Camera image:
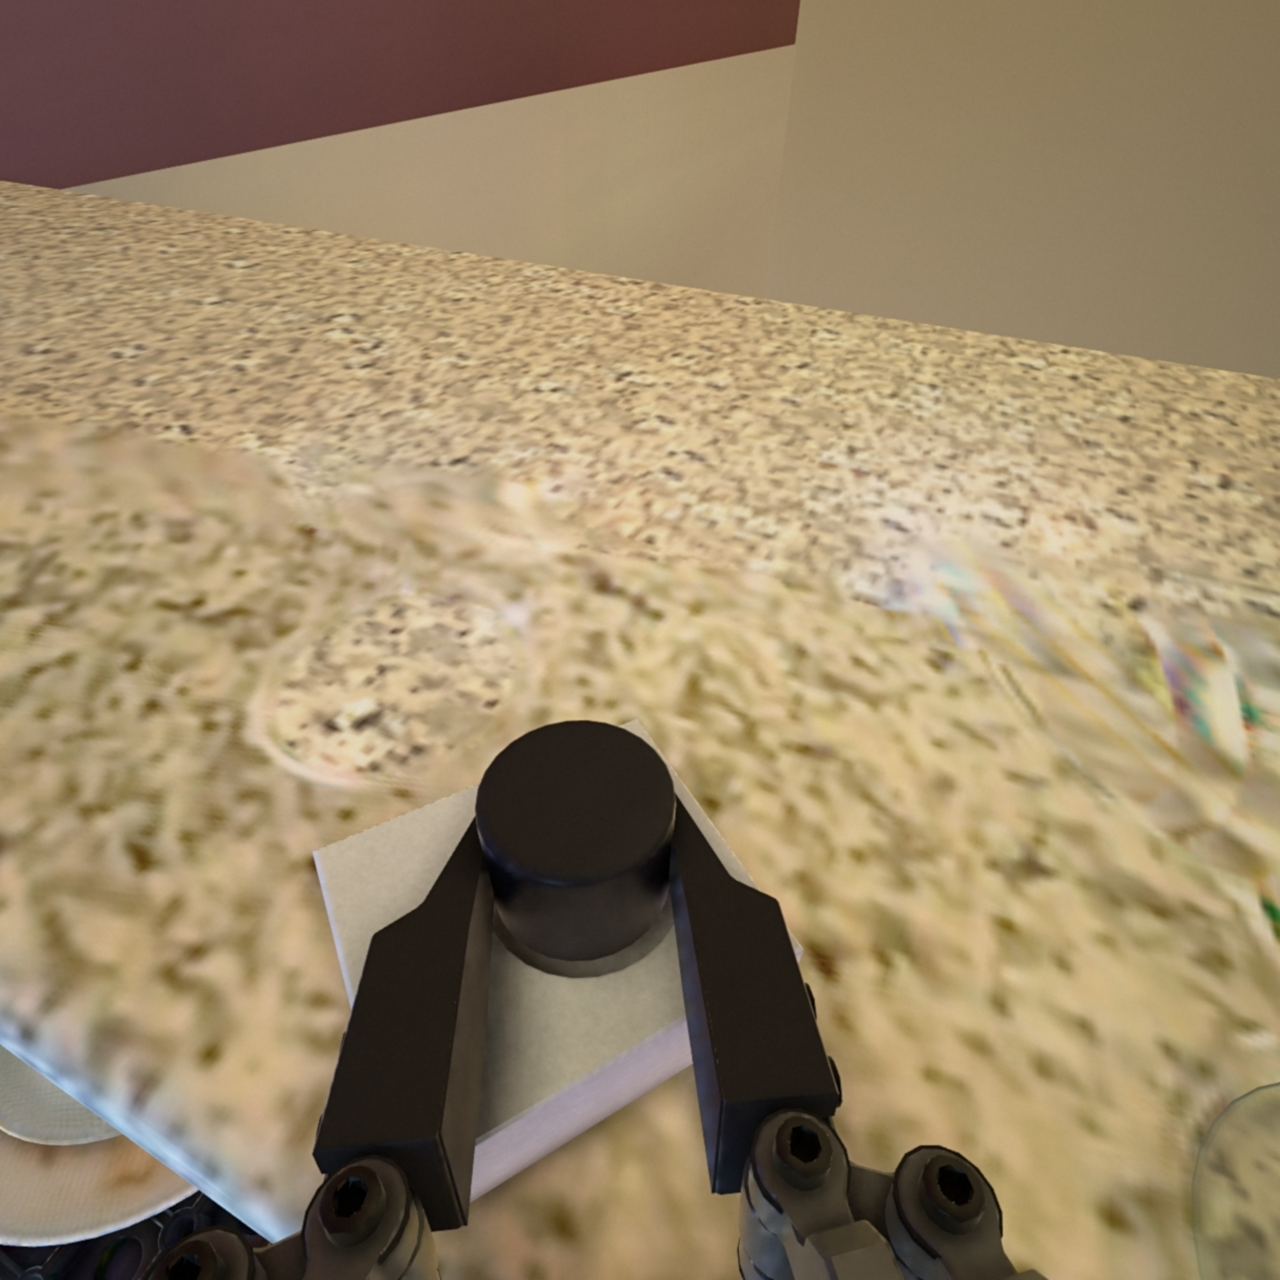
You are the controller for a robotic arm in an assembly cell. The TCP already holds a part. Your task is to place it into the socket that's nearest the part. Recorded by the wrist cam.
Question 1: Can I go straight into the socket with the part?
Yes. It's lined up and straight, so guide it straight in.

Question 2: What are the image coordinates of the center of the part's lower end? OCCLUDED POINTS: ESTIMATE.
[581, 873]

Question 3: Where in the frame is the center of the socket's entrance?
[584, 875]

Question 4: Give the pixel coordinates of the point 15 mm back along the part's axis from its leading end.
[578, 824]

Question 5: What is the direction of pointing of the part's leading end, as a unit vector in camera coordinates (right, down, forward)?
[-0.01, 0.75, 0.66]

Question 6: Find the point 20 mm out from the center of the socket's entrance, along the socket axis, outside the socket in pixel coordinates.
[579, 809]

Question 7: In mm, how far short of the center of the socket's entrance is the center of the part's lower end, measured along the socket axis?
0.6 mm

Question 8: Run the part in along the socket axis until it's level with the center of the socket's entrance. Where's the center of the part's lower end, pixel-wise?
[582, 875]
